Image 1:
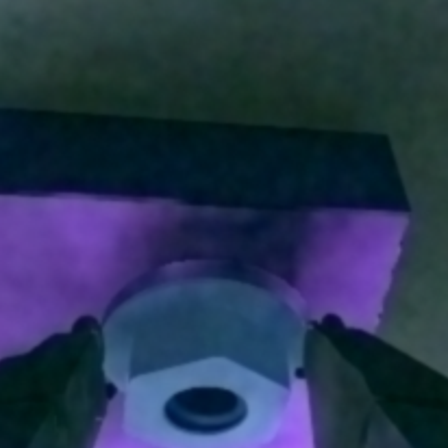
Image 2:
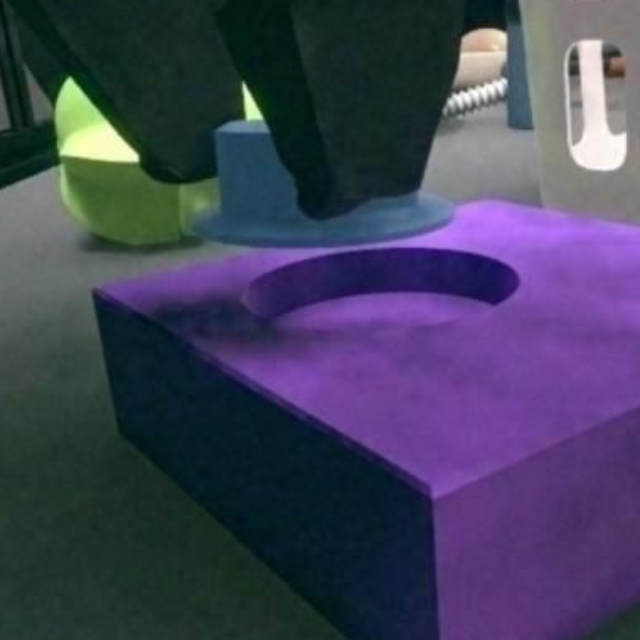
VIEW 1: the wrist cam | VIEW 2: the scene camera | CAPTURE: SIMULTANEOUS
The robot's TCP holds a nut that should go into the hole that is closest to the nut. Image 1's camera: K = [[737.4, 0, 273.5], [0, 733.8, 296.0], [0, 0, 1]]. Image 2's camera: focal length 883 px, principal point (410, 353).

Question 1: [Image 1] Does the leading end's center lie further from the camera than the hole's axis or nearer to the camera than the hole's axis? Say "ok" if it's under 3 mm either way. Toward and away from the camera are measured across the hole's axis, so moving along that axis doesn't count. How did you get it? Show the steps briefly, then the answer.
Image 1: leading end at (205, 348), hole at (209, 338)
Image 2: leading end at (324, 222), hole at (381, 283)
Let g be the gap along the axis, d the offset away from image 1's camera, and s the offset to the right in image 1
s ≈ -0.6 mm
In image 1 it looks 1.7 mm out along the axis: 0.74 g + 0.68 d = 1.7
In image 2 it looks -6.8 mm across the axis (right is positive): 0.8 d - 0.61 s = -6.8
Solving: g = 10.5 mm, d = -9.0 mm
So: Nearer

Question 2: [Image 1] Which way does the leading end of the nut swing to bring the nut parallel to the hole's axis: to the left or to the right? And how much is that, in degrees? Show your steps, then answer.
Leading end at (205, 348)
10 mm back along its center line: (205, 398)
If it were straight, that would be at (205, 397)
The difference has a component of 0.5 px to the right
At about 6.53 px/mm, that's 0.5 / 6.53 = 0.1 mm
Its back end leans asin(0.1 / 10) = 1° that way, so its leading end points to the left
So: Right, 1°

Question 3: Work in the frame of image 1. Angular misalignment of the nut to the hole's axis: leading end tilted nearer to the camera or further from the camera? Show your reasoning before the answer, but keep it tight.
Leading end at (205, 348)
10 mm back along its center line: (205, 398)
If it were straight, that would be at (205, 397)
The difference has a component of 1.7 px further from the camera
At about 4.03 px/mm, that's 1.7 / 4.03 = 0.4 mm
Its back end leans asin(0.4 / 10) = 2° that way, so its leading end points nearer to the camera
So: Nearer
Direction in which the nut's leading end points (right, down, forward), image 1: [-0.06, -0.72, 0.69]
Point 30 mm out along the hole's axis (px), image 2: (365, 58)
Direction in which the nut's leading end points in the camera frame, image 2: [0.03, 0.94, 0.34]
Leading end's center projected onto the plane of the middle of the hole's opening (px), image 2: (331, 299)
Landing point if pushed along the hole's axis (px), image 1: (206, 304)
